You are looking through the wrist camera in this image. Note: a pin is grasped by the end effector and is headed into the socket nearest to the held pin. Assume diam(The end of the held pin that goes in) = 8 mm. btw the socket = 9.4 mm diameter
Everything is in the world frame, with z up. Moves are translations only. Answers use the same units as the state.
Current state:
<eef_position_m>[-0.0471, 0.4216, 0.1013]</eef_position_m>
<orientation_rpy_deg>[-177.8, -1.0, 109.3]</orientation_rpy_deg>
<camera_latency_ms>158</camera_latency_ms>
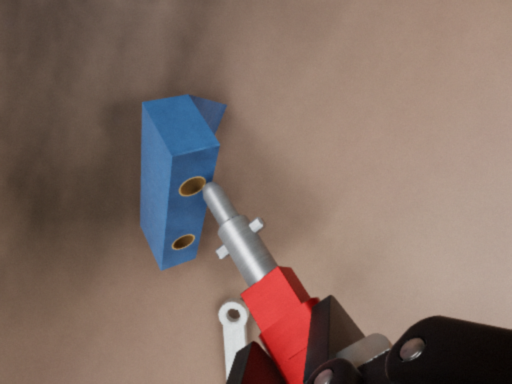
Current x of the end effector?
-0.0471 m
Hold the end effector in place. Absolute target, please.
[-0.0471, 0.4216, 0.1013]
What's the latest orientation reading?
[-177.8, -1.0, 109.3]
